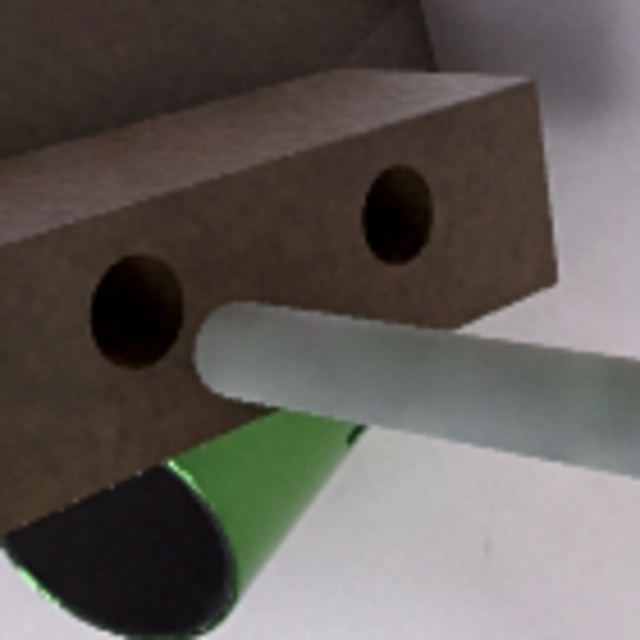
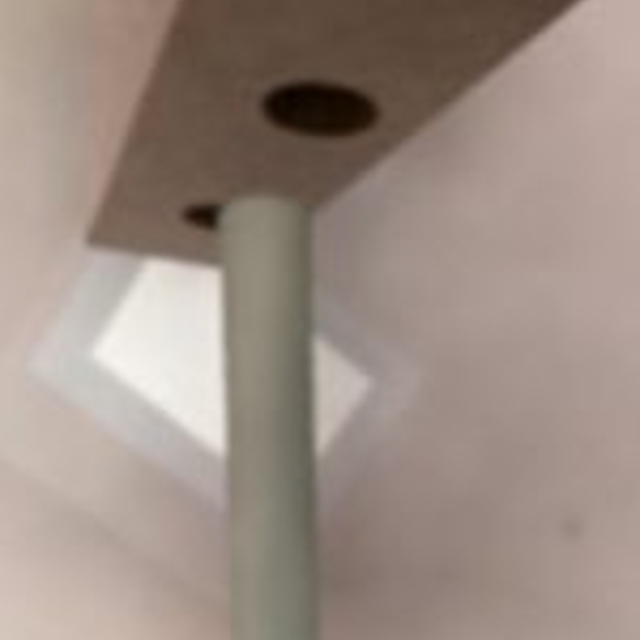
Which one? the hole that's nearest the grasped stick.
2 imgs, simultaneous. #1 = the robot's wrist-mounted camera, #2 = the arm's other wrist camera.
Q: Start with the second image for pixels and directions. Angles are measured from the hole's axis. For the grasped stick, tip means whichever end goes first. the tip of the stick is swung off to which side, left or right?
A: left
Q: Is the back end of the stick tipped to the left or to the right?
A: right
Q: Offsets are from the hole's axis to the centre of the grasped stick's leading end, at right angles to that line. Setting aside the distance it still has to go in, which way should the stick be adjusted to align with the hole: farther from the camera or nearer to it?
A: Nearer
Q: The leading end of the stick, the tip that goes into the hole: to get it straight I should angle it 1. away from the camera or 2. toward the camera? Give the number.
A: 2
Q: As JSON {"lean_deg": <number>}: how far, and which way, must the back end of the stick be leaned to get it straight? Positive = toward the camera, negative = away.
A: {"lean_deg": -7}
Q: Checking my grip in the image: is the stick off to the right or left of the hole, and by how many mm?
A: Left, 4 mm
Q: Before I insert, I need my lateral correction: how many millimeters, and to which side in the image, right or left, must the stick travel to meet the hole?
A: 4 mm, right
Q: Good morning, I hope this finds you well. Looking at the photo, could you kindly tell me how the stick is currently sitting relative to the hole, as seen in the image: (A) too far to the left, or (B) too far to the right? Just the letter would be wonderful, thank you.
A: A
